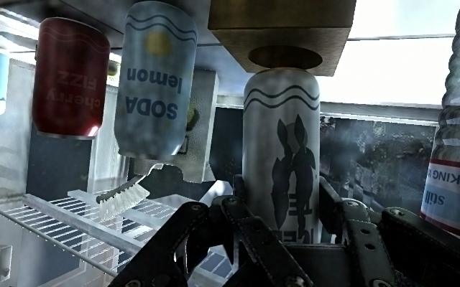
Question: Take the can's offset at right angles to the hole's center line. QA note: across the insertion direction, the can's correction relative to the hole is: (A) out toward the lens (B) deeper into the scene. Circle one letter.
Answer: B
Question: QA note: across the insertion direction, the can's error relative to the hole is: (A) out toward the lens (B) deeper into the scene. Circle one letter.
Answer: A
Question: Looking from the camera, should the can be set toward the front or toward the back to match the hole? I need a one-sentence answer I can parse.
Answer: It should be set toward the back.
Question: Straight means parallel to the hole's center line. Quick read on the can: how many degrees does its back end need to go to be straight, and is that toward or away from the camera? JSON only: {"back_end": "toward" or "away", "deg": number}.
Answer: {"back_end": "away", "deg": 3.5}
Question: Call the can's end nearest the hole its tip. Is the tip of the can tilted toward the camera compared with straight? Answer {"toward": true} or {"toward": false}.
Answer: {"toward": false}
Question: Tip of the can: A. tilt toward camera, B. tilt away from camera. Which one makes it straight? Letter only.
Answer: A
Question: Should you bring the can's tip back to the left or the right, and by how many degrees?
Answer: The right, 7.2°
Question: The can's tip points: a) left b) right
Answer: a
